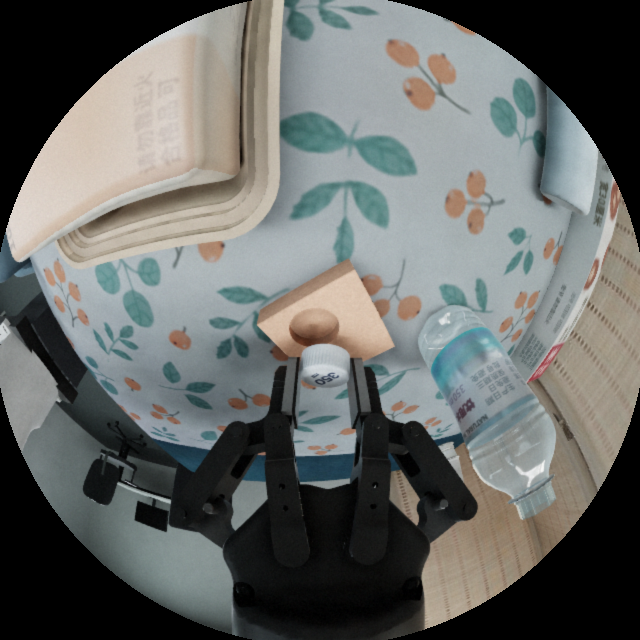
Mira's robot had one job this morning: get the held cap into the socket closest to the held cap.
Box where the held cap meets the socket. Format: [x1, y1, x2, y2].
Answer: [260, 270, 380, 390]
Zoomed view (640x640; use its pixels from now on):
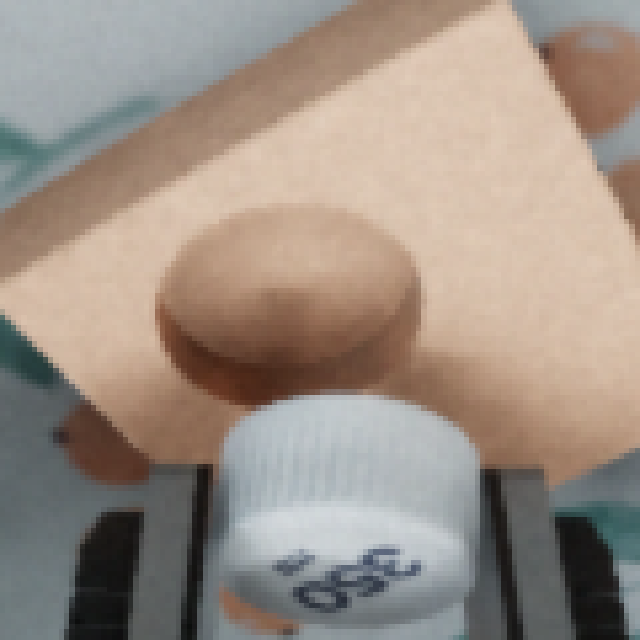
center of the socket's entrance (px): (290, 314)
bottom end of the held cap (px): (350, 465)
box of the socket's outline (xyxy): [155, 203, 424, 411]
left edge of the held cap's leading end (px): (222, 462)
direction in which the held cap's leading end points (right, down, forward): [0.07, -0.75, 0.65]
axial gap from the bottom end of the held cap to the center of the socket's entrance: 15.9 mm

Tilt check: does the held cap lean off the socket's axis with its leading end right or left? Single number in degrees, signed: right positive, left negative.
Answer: 10

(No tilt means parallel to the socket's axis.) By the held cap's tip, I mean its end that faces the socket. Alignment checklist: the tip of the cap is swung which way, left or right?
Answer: right

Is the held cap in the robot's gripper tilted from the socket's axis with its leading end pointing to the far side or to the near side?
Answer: near side

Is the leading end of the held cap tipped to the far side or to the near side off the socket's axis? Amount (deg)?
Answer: near side, 11°

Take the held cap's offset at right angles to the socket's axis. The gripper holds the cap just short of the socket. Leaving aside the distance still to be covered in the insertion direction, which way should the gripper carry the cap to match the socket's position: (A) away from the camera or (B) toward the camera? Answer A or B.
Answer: B

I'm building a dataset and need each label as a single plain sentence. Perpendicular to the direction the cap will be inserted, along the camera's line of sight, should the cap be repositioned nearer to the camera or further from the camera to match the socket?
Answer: It should be repositioned nearer to the camera.

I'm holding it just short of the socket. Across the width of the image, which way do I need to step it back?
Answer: To the left.

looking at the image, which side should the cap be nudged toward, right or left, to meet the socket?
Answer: left
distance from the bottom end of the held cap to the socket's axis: 11.3 mm
